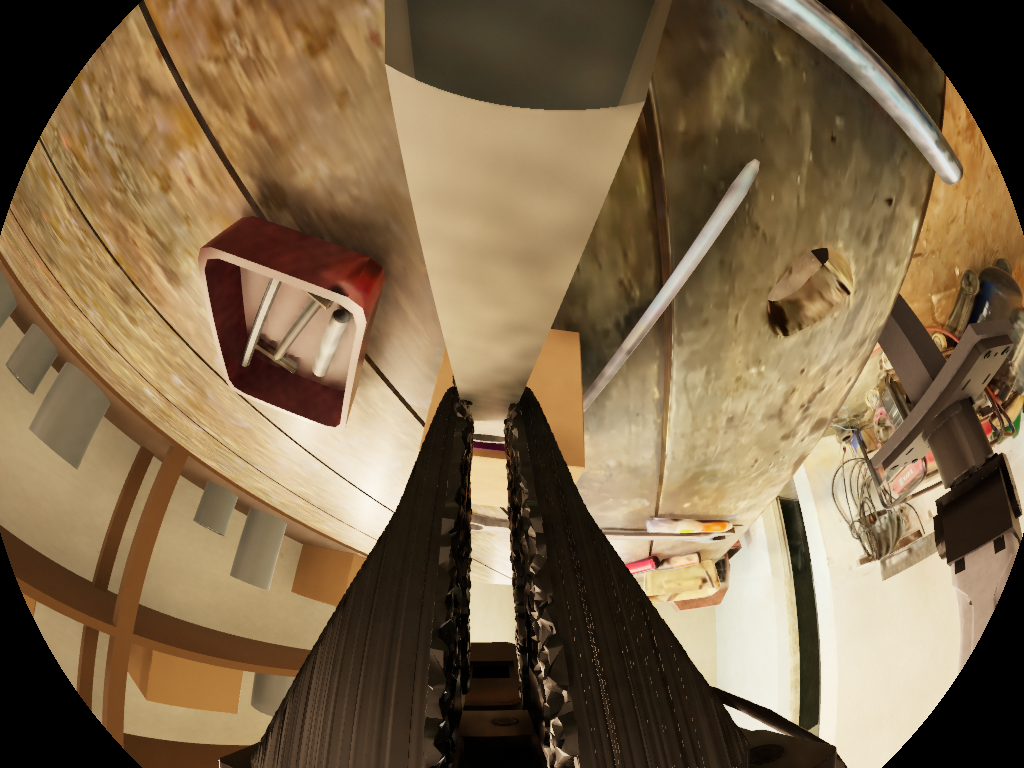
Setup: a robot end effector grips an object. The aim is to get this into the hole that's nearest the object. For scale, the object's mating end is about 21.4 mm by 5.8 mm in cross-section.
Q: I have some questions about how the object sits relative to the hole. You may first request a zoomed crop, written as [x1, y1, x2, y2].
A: [340, 190, 620, 470]
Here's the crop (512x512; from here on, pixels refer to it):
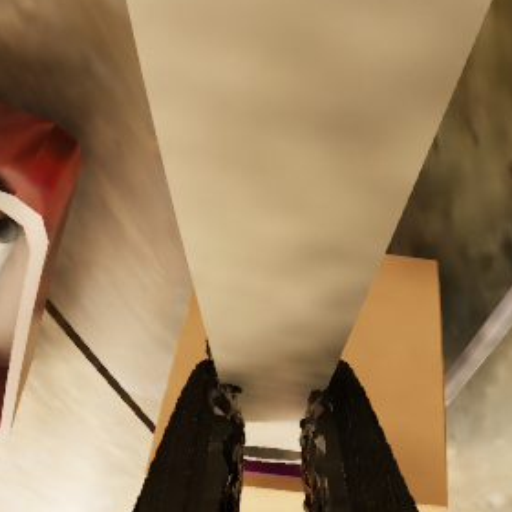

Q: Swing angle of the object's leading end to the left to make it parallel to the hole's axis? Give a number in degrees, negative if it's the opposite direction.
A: -1

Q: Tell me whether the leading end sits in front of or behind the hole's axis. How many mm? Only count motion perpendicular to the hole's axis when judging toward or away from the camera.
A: 0.4 mm in front

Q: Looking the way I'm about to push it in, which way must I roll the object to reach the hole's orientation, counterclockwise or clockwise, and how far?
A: Clockwise, 2°.

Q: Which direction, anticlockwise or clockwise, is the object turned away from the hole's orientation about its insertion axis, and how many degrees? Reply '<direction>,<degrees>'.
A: anticlockwise,2

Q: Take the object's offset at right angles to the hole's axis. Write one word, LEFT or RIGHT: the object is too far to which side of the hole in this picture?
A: LEFT

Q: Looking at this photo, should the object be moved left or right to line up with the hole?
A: It should be moved right.

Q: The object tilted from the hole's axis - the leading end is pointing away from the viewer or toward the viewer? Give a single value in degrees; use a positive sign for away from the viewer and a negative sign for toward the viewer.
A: +22

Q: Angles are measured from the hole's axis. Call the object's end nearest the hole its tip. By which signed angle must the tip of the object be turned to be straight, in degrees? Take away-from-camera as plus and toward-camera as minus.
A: -22°

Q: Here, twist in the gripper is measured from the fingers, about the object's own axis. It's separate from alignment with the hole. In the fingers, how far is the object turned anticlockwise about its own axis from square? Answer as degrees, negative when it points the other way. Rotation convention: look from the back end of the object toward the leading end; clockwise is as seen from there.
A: -6

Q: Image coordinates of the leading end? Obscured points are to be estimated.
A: [268, 445]

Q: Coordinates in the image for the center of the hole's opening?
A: [302, 458]

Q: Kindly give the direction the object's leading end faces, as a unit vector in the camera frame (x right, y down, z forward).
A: [-0.08, 0.27, 0.96]

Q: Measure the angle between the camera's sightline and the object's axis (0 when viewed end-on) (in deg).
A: 8

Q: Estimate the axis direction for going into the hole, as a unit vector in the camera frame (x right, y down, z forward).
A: [-0.08, 0.61, 0.79]

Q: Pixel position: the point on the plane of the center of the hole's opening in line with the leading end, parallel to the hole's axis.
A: [268, 458]
